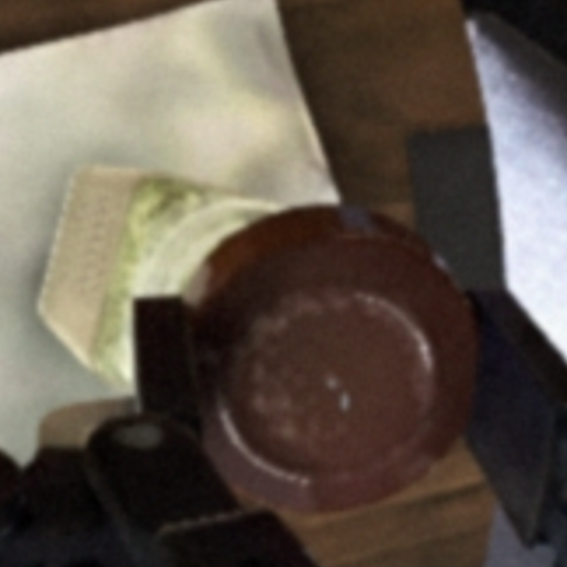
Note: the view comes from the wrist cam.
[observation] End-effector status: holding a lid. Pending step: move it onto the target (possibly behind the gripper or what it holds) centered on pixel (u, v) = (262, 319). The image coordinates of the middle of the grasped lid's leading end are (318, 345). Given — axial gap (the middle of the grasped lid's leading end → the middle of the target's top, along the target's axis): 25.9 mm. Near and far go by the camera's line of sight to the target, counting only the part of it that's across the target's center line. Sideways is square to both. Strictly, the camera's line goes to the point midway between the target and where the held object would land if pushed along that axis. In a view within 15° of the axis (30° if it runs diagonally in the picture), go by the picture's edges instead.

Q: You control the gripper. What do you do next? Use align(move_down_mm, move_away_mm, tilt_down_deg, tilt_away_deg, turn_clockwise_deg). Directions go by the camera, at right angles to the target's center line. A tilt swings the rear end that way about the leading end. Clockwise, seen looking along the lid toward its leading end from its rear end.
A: align(-0.1, -0.2, -19, 4, 0)
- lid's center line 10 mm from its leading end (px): (329, 376)
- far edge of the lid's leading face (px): (440, 403)
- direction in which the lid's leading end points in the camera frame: [-0.02, -0.33, 0.94]
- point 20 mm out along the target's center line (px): (303, 338)
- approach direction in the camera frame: [-0.22, -0.06, 0.97]
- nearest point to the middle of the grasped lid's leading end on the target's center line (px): (317, 344)
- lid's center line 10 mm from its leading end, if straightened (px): (344, 357)
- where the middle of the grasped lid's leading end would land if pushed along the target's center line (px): (263, 320)
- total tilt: 19.7 deg
